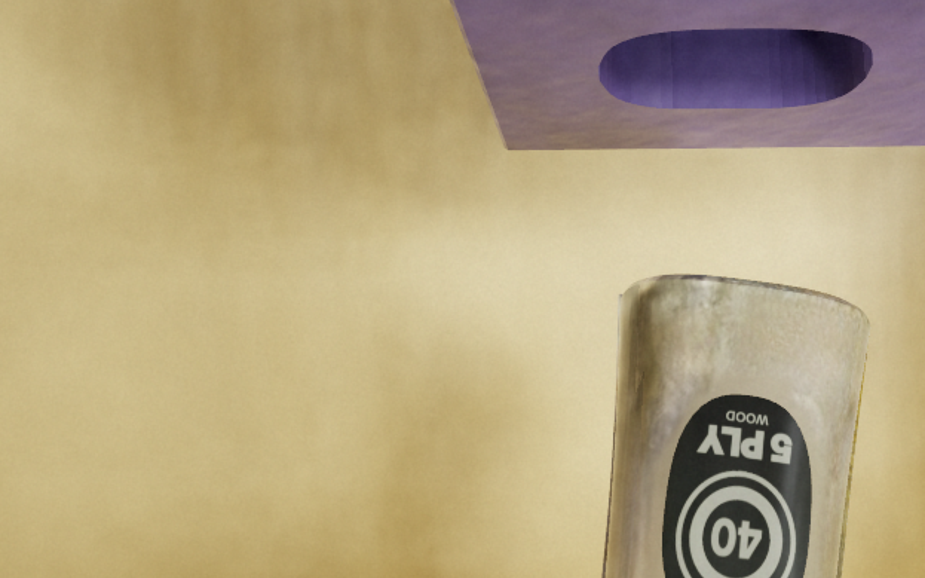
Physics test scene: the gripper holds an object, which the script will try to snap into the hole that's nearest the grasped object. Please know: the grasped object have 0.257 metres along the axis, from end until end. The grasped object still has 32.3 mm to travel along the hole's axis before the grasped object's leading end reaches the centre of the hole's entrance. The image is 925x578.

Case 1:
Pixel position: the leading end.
(743, 312)

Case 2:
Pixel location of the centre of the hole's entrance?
(735, 72)

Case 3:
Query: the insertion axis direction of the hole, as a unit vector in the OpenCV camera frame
[-0.03, -0.96, 0.28]

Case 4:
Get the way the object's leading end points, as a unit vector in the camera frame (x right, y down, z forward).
[0.12, -0.85, 0.50]

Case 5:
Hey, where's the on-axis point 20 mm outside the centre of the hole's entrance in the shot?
(741, 213)

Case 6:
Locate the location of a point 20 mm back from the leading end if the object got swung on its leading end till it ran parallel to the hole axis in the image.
(750, 467)

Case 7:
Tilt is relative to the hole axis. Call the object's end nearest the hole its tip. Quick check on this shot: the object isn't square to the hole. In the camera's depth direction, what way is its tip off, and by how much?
Away from the camera, 14°

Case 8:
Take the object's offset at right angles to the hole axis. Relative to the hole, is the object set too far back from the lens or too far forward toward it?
Too far back from the lens, 4.8 mm.

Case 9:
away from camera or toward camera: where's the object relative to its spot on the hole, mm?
away from camera, 4.8 mm

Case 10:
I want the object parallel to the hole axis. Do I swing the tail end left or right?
right

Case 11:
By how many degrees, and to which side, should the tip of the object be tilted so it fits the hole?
8° to the left
